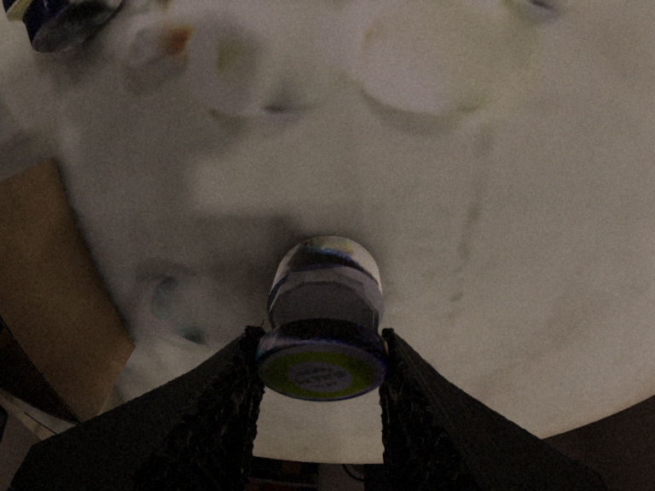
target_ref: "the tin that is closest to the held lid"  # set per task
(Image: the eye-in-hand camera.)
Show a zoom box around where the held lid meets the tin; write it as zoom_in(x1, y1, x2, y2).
zoom_in(200, 220, 410, 430)
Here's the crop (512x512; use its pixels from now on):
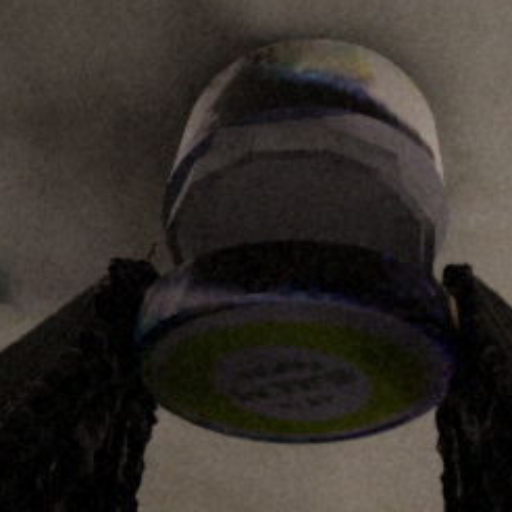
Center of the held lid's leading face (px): (295, 337)
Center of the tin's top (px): (300, 257)
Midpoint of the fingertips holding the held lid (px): (298, 304)
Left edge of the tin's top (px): (165, 245)
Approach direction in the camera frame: [0.04, -0.49, 0.87]
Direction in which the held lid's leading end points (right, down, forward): [0.02, -0.62, 0.79]
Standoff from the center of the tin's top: 8.7 mm
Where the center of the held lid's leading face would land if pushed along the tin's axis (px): (299, 287)
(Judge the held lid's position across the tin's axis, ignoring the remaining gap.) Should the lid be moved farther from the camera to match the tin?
No
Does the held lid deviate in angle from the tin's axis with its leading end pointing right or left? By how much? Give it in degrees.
Left, 1°
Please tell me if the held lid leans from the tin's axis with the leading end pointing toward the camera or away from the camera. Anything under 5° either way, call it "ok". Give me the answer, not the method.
Toward
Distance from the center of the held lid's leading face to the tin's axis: 5.8 mm
